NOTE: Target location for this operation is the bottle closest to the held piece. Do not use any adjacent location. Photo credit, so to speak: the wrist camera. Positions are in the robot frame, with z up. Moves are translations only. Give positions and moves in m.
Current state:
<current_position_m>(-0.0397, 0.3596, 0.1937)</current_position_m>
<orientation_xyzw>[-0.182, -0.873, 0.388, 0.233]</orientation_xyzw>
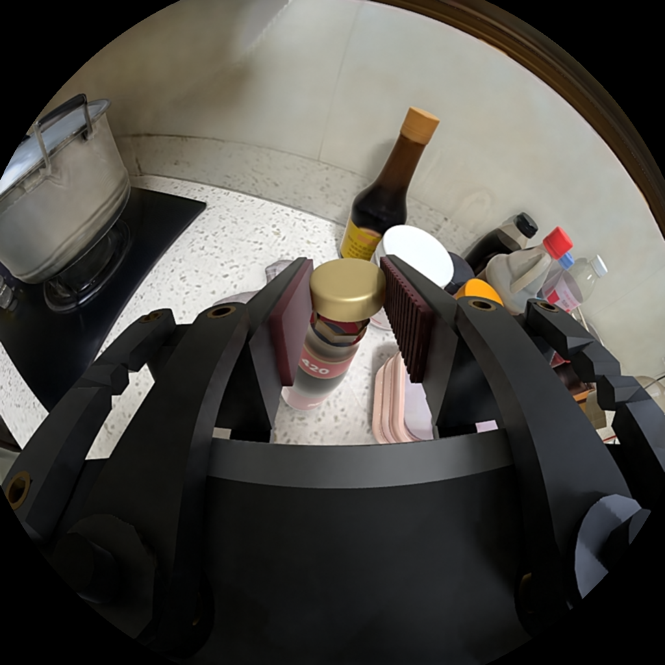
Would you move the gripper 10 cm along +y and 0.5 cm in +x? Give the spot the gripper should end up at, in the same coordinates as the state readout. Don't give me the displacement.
(-0.0347, 0.4596, 0.1937)
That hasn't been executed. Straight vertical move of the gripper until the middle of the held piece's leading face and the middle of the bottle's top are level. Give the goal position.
(-0.0397, 0.3596, 0.1843)
